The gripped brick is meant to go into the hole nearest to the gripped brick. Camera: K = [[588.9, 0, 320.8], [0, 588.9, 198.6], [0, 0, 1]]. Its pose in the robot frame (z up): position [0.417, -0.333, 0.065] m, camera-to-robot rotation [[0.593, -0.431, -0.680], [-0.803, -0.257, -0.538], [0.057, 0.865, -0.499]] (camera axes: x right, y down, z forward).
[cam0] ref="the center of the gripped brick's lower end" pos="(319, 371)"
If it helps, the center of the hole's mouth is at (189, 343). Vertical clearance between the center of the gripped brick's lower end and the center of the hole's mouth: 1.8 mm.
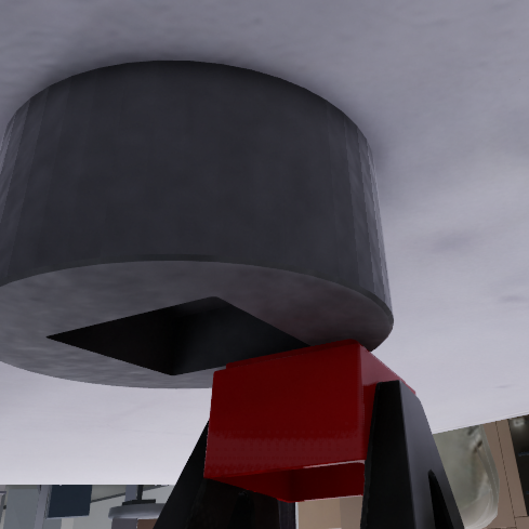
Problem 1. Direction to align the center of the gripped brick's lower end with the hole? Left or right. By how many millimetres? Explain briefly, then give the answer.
Leading end at (319, 371), hole at (189, 343)
Gap along the axis ≈ 1.8 mm
Pushed straight in, it lands at (318, 363)
Its miss has a component of 128.3 px right
Scale that way ≈ 5.21 px/mm
Offset = 128.3 / 5.21 = 24.6 mm
=> 24.6 mm left
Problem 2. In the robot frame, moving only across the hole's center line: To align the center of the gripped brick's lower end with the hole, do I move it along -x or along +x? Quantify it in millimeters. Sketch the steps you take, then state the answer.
Move right ≈ -24.6 mm, along [0.52, -0.85, 0.00]
Move to the far side ≈ -16.9 mm, along [-0.85, -0.52, 0.00]
x: -24.6 × 0.52 + -16.9 × -0.85 = 1.6 mm
=> 1.6 mm +x
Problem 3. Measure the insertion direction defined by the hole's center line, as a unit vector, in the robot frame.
[0.00, 0.00, -1.00]
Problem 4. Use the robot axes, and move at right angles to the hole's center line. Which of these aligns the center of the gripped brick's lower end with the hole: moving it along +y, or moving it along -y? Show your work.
Move right ≈ -24.6 mm, along [0.52, -0.85, 0.00]
Move to the far side ≈ -16.9 mm, along [-0.85, -0.52, 0.00]
y: -24.6 × -0.85 + -16.9 × -0.52 = 29.7 mm
=> +y
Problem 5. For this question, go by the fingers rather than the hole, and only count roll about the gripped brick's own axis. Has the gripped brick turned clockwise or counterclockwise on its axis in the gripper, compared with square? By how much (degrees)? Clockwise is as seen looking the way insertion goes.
1 deg counterclockwise
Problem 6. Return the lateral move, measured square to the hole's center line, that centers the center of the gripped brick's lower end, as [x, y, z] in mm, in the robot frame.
[1.7, 29.8, 0.0]
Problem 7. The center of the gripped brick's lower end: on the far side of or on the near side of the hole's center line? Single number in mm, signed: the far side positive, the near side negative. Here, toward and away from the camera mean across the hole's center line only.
16.9
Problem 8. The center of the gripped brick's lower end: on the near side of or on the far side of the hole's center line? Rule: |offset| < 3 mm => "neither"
far side
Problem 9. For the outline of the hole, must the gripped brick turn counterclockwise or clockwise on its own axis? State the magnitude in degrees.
1 deg clockwise
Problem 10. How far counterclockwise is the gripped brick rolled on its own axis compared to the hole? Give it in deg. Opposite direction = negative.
1
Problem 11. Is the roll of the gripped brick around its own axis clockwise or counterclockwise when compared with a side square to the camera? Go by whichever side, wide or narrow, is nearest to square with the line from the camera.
counterclockwise
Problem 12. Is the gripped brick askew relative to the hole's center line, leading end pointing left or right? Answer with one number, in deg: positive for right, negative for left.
3
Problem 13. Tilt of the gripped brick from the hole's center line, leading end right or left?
right
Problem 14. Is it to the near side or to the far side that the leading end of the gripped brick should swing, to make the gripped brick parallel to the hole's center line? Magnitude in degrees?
5 deg to the near side
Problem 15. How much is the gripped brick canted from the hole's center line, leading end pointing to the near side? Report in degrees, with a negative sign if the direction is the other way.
-5
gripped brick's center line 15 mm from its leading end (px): (319, 449)
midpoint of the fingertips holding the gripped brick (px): (317, 405)
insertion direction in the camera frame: [-0.06, -0.86, 0.50]
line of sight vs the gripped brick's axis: 71 deg
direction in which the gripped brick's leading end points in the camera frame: [-0.01, -0.81, 0.58]
